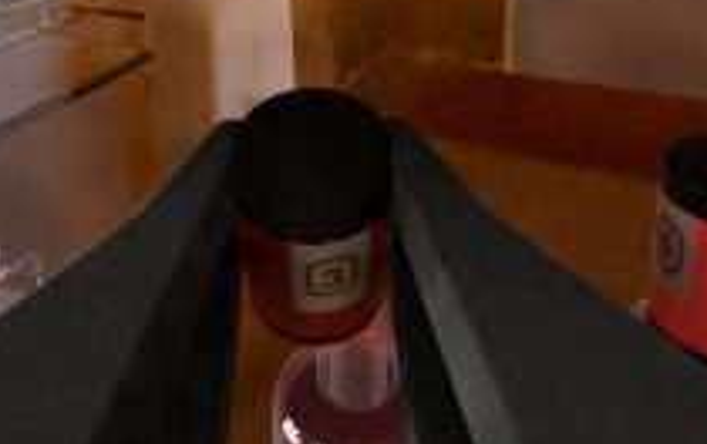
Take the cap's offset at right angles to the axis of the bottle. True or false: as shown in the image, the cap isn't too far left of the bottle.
False

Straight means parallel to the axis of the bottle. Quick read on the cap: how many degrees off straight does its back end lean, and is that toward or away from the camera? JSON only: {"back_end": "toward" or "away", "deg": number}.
{"back_end": "toward", "deg": 22.9}

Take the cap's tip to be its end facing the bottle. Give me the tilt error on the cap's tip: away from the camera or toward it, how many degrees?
Away from the camera, 22.9°

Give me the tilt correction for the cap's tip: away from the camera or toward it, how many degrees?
Toward the camera, 22.9°
